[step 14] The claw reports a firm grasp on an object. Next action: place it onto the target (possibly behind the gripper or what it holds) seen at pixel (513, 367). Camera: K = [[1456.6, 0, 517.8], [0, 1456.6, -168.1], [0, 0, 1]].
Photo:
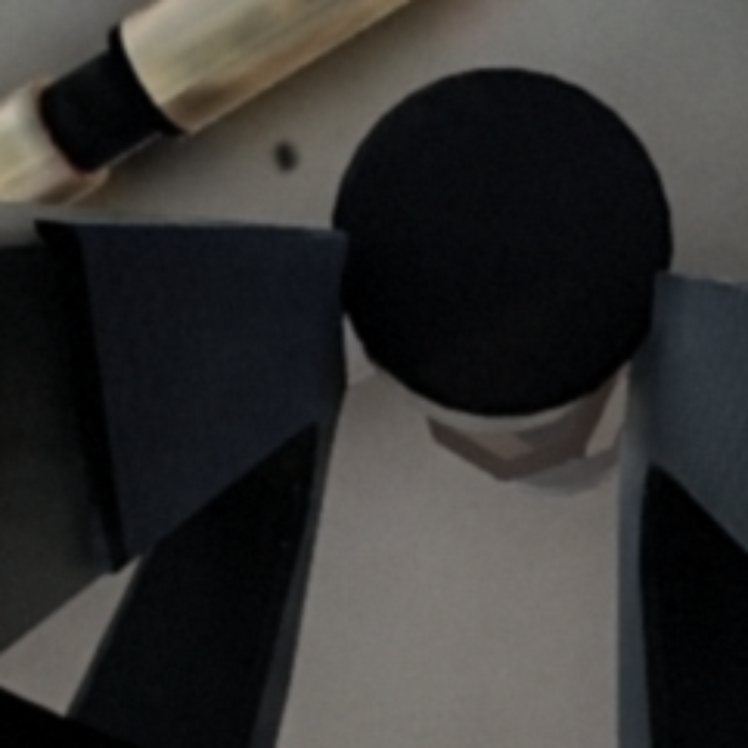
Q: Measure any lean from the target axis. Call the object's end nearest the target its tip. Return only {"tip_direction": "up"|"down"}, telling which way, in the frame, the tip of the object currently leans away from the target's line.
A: {"tip_direction": "down"}

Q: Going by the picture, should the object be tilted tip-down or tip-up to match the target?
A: tip-up

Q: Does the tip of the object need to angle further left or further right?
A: Further right

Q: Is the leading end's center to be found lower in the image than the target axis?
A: No
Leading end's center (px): x=494, y=274
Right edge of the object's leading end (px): x=641, y=278
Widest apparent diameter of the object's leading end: 305 px
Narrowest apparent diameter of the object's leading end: 293 px
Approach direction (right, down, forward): [0.21, 0.34, 0.92]
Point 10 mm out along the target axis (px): x=480, y=367
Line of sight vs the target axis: 12°
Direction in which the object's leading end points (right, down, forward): [-0.04, 0.43, 0.90]

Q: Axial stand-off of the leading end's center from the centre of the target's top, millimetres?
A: Unclear from nearly end-on: probably 0 to 12 mm. A look from the side would settle it.
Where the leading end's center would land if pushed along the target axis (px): x=525, y=283
